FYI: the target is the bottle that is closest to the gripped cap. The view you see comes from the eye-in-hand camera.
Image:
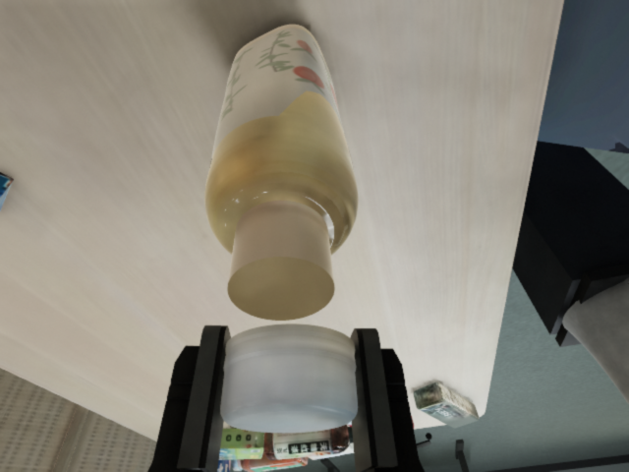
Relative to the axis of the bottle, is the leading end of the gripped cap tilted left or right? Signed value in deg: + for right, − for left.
+1
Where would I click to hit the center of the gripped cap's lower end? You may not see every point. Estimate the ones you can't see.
[290, 349]
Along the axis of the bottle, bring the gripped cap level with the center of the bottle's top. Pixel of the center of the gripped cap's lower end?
[290, 308]
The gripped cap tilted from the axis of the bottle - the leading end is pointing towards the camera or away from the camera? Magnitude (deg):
towards, 8°
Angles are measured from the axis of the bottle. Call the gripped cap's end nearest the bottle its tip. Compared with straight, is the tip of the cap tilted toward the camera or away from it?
The tip is tilted 8° toward the camera.
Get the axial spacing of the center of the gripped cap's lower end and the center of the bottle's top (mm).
15.3 mm
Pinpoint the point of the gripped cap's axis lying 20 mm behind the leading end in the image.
[289, 418]
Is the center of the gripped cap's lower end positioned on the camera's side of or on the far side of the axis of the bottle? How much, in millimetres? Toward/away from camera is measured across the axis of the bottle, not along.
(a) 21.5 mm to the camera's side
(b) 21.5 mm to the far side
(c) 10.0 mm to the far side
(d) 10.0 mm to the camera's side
c
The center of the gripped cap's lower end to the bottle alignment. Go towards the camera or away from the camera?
towards
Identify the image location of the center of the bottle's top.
[281, 292]
